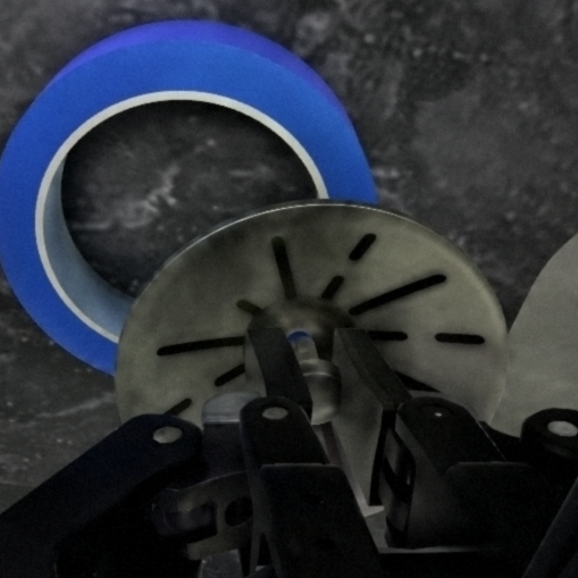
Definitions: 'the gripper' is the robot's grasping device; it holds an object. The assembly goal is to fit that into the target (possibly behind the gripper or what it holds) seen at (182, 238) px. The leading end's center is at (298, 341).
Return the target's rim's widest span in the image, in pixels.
282

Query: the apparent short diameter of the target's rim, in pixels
252

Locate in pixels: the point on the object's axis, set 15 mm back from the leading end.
(307, 377)

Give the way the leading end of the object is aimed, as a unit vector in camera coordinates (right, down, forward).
[0.00, -0.49, 0.87]

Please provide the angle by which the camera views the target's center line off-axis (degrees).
27.0

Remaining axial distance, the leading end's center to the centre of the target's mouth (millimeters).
34 mm

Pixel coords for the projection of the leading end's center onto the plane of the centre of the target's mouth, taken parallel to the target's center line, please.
(288, 271)

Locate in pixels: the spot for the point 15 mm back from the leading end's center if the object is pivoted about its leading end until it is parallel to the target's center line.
(303, 379)

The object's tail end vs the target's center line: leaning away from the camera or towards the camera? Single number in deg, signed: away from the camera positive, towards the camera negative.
-2.1

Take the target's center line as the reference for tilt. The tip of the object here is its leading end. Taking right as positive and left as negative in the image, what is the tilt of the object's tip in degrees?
-3.1°

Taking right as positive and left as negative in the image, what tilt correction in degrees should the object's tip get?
3.1°

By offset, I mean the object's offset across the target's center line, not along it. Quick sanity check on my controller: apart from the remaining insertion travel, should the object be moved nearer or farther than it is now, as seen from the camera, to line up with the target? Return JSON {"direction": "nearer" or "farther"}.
{"direction": "nearer"}

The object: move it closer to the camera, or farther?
Closer

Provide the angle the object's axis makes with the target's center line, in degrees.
3.8
